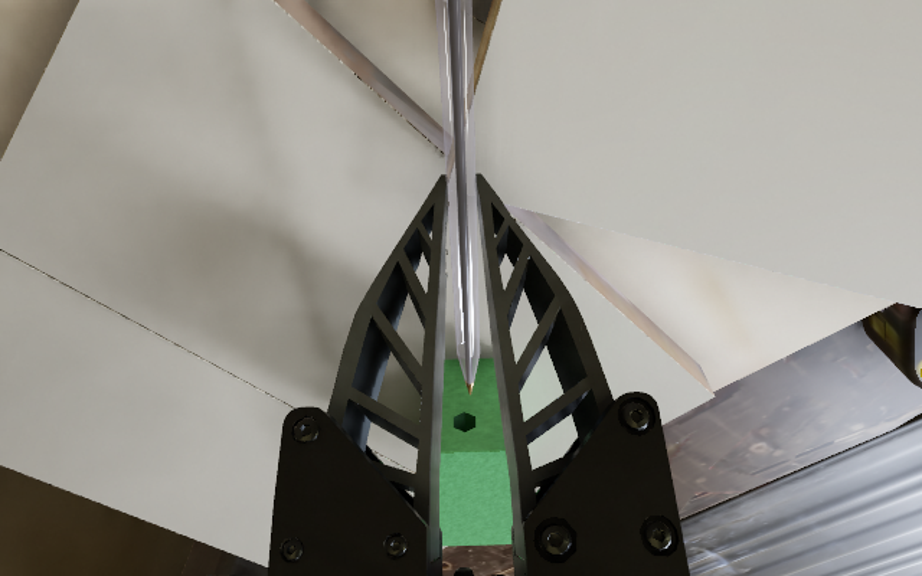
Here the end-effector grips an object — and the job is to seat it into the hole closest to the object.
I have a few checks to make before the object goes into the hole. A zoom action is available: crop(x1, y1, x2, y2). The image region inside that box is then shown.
crop(400, 300, 550, 450)
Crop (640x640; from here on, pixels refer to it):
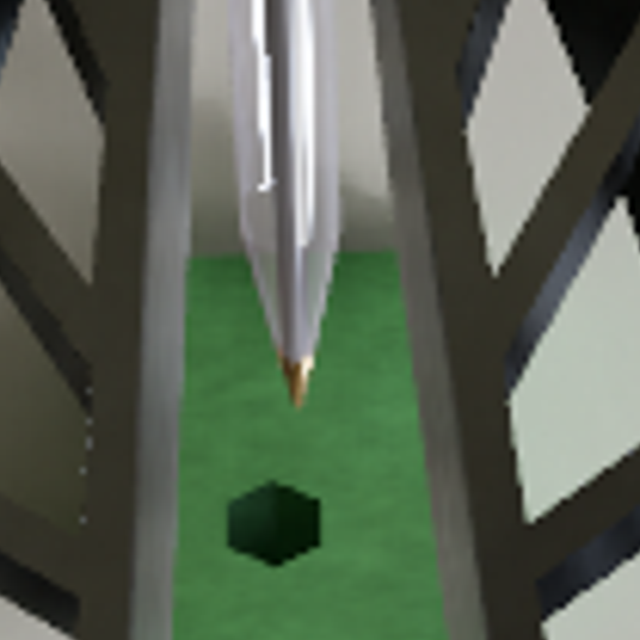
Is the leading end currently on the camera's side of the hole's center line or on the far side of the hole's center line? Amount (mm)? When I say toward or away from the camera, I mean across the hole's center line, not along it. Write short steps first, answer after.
Leading end at [297, 404], hole at [273, 523]
Gap along the axis ≈ 15.7 mm
Pushed straight in, it lands at [302, 540]
Its miss has a component of 18.0 px towards the camera
Scale that way ≈ 10.3 px/mm
Offset = 18.0 / 10.3 = 1.7 mm
Answer: 1.7 mm to the camera's side
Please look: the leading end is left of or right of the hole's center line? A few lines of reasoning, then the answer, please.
Leading end at [297, 404], hole at [273, 523]
Gap along the axis ≈ 15.7 mm
Pushed straight in, it lands at [302, 540]
Its miss has a component of 28.4 px right
Scale that way ≈ 12.78 px/mm
Offset = 28.4 / 12.78 = 2.2 mm
Answer: right
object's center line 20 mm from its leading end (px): [289, 210]
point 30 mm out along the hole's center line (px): [260, 250]
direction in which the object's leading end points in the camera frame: [0.04, 0.78, 0.62]
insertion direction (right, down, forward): [0.04, 0.79, 0.61]
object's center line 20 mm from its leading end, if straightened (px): [290, 208]
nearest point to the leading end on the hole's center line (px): [267, 387]
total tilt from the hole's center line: 1 deg
